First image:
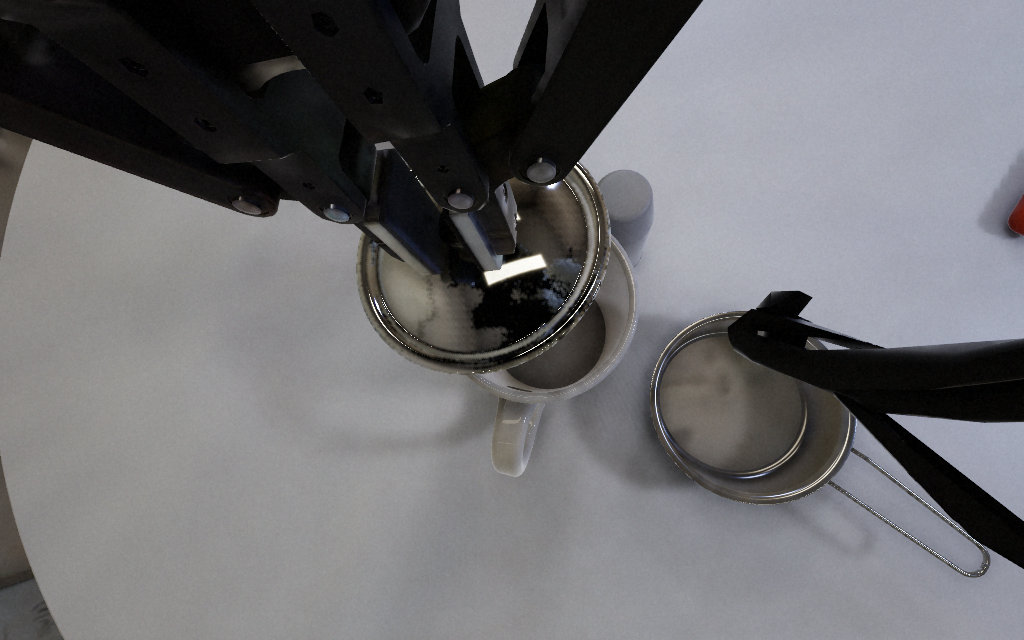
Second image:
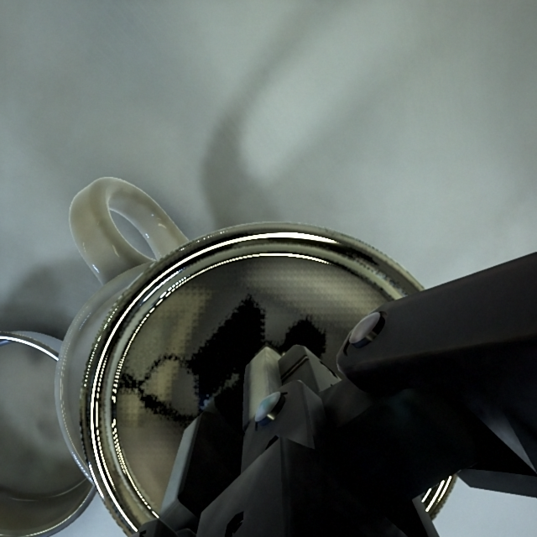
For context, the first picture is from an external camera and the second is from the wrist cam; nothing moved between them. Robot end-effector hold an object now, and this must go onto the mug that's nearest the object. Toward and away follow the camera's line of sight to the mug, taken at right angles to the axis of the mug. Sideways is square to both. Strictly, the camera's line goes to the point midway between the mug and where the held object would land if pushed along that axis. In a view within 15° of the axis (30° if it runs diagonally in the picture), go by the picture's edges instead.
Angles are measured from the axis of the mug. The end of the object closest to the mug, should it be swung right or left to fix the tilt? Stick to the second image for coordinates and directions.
It should be swung right.

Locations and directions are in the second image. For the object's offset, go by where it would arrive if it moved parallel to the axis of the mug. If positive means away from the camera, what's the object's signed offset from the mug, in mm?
-13.2 mm
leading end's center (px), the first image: [476, 245]
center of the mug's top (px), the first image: [533, 299]
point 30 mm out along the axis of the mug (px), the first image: [525, 277]
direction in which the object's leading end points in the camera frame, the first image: [0.22, 0.25, 0.94]
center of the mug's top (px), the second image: [188, 399]
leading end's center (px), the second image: [276, 414]
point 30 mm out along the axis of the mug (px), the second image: [156, 443]
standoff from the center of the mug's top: 15.1 mm
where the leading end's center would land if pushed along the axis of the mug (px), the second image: [280, 394]
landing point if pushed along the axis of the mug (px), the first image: [485, 259]
